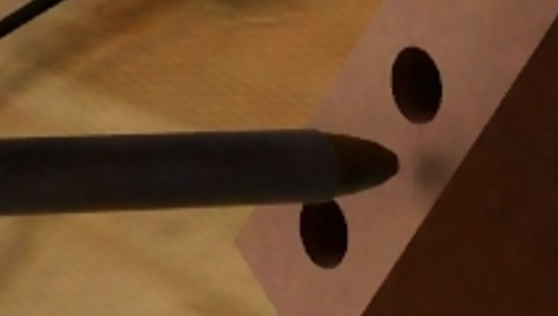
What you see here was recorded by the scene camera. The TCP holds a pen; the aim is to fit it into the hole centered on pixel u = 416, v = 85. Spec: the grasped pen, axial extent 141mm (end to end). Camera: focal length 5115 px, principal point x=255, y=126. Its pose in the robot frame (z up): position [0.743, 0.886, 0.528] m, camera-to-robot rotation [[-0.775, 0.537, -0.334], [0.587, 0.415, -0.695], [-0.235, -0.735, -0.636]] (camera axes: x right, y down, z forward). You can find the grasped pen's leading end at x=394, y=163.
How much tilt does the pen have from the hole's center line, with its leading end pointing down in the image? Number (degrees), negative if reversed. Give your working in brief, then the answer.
Leading end at x=394, y=163
50 mm back along its center line: x=76, y=174
If it were straight, that would be at x=90, y=193
The difference has a component of 19.6 px up in the image
At about 7.92 px/mm, that's 19.6 / 7.92 = 2.5 mm
Its back end leans asin(2.5 / 50) = 3° that way, so its leading end points down in the image
Answer: 3
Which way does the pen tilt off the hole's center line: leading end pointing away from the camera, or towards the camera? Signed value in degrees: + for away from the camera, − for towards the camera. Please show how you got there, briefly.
If it were straight, the pen would be seen about 50° from end-on
It's seen about 53° from end-on
Its back end leans 53 - 50 = 3° away from the camera, so its leading end points towards the camera
Answer: -3
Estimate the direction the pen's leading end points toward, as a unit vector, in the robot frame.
[-0.84, 0.07, -0.54]
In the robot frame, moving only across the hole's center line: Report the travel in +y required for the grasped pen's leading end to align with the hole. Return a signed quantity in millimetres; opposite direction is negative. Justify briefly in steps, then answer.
Move down in the image ≈ -10.0 mm, along [0.46, 0.47, -0.75]
Move away from the camera ≈ -2.6 mm, along [0.25, -0.88, -0.40]
y: -10.0 × 0.47 + -2.6 × -0.88 = -2.4 mm
Answer: -2.4
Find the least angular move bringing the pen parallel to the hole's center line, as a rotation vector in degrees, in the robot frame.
[-2, 1, 3]
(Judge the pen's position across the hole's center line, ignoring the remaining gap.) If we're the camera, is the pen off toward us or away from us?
away from us
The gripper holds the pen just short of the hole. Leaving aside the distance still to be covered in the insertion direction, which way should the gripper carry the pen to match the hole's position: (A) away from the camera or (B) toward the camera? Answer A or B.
B
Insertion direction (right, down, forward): [0.78, -0.07, 0.62]
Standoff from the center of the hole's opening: 2.9 mm
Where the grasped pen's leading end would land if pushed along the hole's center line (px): x=410, y=161
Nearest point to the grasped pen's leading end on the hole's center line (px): x=399, y=86
